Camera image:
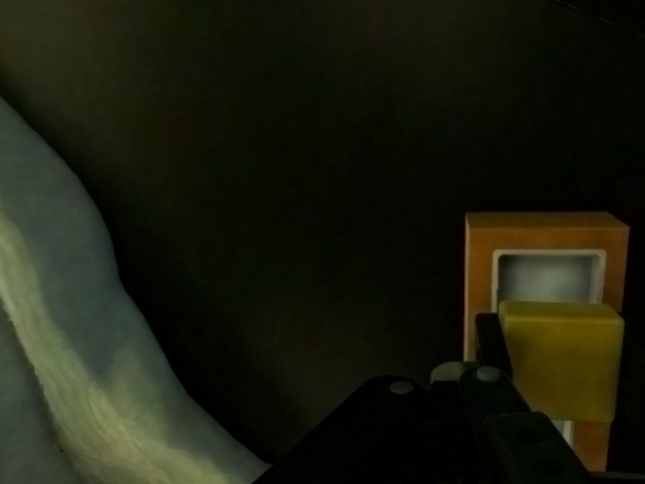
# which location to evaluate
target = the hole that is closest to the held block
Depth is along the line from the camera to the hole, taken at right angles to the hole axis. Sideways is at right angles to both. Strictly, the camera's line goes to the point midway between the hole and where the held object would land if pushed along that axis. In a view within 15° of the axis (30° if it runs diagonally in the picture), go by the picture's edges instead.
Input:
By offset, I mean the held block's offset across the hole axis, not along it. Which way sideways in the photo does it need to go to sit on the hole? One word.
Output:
right
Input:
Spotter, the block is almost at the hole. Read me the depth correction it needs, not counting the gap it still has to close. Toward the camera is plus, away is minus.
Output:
+4.5 mm
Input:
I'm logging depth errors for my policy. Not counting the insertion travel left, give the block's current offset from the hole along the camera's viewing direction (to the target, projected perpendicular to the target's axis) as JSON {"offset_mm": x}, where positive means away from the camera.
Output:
{"offset_mm": 4.5}
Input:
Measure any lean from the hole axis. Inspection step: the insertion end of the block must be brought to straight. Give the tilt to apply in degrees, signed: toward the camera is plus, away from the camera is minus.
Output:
4°
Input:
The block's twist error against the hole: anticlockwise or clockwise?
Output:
The twist error is clockwise.
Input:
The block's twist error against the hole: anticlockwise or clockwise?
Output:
The twist error is clockwise.
